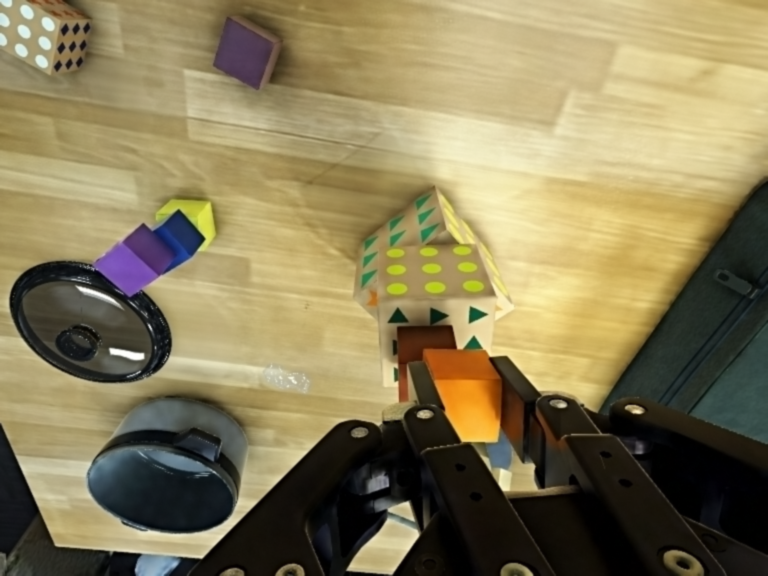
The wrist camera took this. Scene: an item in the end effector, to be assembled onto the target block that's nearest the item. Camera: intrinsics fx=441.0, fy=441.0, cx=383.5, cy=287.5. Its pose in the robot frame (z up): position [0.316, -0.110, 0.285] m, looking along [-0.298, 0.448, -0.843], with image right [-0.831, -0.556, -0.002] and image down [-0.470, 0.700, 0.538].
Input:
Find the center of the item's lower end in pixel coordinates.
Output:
(451, 377)
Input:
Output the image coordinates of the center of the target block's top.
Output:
(428, 384)
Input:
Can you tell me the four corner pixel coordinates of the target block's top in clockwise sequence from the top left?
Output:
(398, 363), (460, 362), (457, 404), (398, 405)
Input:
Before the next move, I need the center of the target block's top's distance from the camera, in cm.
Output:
19.4 cm
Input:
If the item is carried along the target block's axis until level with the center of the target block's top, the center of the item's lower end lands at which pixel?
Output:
(450, 369)
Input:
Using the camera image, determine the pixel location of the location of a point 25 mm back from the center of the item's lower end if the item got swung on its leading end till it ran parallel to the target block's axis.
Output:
(460, 426)
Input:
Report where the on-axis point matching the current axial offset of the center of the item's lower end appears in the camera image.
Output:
(429, 393)
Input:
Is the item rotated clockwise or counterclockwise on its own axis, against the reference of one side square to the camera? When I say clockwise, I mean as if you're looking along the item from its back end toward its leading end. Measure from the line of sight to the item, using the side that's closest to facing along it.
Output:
clockwise
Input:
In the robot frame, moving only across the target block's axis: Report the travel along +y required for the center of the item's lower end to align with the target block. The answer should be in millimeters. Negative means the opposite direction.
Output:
12.1
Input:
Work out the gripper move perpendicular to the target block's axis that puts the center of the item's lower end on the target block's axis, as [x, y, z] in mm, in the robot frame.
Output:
[2.2, 12.1, 0.0]
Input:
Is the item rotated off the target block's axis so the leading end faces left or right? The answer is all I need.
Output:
left
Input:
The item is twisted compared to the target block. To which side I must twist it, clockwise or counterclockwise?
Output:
Counterclockwise
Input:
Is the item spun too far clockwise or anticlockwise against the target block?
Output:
clockwise
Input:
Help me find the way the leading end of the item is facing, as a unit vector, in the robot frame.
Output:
[-0.11, 0.27, -0.96]
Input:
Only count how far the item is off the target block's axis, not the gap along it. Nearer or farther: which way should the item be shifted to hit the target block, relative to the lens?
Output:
Farther
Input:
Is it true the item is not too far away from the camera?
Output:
Yes
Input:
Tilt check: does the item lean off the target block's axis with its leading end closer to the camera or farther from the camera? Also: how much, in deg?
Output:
farther, 16°
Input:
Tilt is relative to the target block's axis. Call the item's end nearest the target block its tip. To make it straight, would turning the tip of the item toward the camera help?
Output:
Yes
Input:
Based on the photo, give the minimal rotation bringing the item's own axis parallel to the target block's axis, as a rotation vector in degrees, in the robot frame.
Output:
[-16, -6, 0]
